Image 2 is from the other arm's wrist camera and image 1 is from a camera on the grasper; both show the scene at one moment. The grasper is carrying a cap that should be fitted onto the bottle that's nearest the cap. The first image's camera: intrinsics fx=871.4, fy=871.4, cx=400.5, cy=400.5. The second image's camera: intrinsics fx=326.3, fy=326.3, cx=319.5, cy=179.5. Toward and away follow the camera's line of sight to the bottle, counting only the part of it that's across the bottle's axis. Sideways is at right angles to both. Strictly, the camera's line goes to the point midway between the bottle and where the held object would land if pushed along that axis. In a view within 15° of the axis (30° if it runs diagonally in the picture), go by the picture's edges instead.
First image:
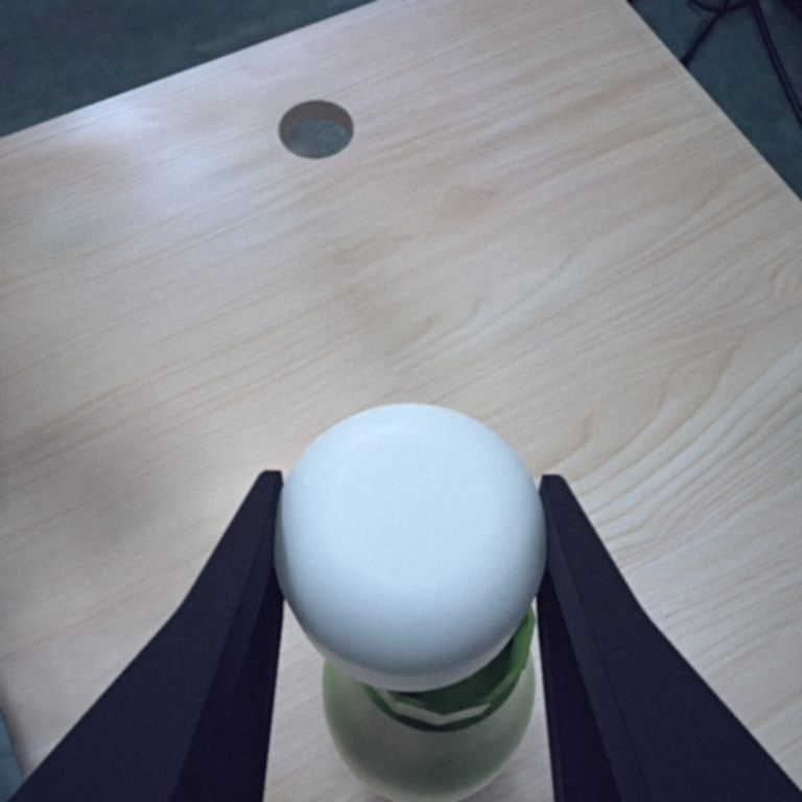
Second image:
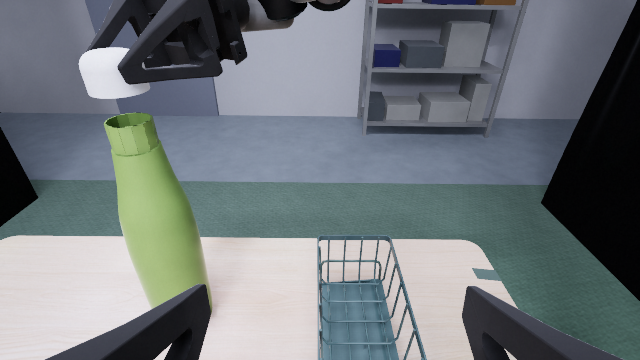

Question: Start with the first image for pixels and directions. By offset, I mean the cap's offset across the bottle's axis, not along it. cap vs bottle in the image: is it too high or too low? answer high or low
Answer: high
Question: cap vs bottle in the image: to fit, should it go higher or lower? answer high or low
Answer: low
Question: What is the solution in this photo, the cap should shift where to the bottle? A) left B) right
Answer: B
